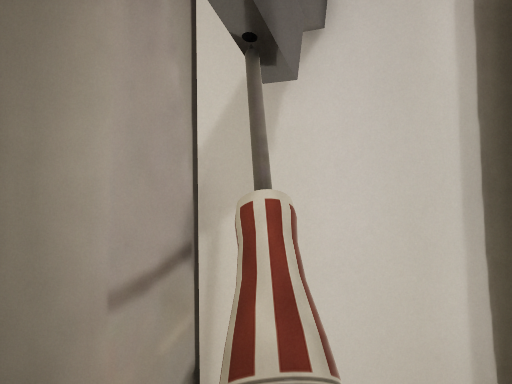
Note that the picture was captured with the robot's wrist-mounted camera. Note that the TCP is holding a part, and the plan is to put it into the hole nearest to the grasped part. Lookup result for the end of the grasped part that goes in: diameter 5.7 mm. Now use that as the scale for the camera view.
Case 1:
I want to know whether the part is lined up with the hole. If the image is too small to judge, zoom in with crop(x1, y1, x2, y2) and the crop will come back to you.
crop(180, 0, 300, 120)
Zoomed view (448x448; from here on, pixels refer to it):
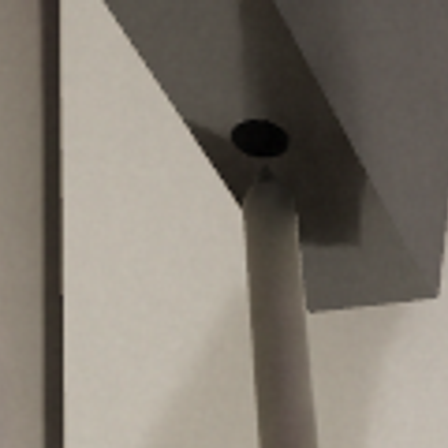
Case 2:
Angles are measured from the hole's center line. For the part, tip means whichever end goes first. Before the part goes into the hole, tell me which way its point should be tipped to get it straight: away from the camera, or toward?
Toward
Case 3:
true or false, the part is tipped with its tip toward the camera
false
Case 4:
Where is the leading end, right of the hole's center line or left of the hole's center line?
Right
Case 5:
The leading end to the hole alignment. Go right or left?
Left
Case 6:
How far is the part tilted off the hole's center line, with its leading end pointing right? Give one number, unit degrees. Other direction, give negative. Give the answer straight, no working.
-8
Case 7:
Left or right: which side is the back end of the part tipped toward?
Right
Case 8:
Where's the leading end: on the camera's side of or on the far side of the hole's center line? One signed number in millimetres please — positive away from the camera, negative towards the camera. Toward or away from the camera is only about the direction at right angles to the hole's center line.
+3
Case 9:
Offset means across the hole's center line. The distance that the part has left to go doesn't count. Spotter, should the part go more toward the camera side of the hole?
Yes
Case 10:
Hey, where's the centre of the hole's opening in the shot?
(260, 139)
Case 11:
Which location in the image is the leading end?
(265, 164)
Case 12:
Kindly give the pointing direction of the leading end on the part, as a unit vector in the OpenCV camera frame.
[-0.05, -0.81, 0.59]
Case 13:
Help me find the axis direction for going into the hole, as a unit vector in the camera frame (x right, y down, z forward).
[0.13, -0.94, 0.32]
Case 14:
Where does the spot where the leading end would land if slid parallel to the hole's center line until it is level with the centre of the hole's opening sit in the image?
(266, 158)
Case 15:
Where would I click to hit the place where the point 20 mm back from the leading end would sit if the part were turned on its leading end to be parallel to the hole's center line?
(240, 325)
